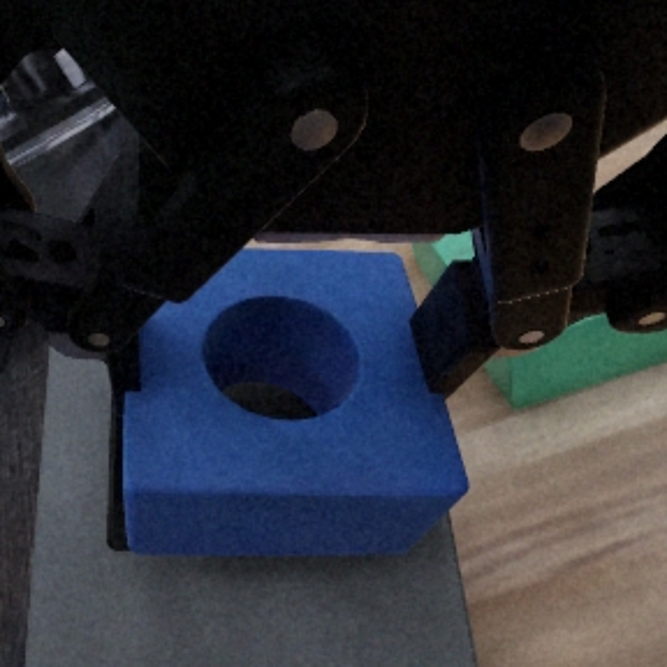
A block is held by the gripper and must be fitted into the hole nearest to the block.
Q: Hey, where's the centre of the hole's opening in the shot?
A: [230, 429]
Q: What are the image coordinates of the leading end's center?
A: [257, 435]
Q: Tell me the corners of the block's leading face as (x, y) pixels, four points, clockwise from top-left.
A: [132, 337], [362, 338], [411, 556], [126, 556]
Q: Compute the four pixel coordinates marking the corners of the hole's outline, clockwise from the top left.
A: [113, 331], [339, 322], [369, 547], [105, 551]
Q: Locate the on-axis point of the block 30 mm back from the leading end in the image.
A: [274, 373]
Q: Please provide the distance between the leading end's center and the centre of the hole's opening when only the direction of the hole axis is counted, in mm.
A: 10 mm
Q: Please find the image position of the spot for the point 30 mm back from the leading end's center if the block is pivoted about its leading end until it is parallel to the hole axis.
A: [266, 388]
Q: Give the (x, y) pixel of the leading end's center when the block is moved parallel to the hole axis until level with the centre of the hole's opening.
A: [255, 448]
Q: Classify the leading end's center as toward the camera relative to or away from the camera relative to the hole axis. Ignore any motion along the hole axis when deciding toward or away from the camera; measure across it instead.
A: toward
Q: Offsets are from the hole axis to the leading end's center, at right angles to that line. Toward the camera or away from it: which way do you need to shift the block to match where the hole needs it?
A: Away
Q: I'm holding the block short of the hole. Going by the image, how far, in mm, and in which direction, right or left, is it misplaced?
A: 9 mm, right
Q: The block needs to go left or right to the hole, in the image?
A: Left
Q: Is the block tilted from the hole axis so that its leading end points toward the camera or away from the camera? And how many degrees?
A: toward, 9°
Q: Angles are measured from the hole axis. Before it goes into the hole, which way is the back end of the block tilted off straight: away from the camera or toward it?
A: The back end is tilted 9° away from the camera.
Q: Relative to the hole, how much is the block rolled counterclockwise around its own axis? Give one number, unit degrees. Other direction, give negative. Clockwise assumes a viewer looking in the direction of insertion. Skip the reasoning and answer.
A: 0
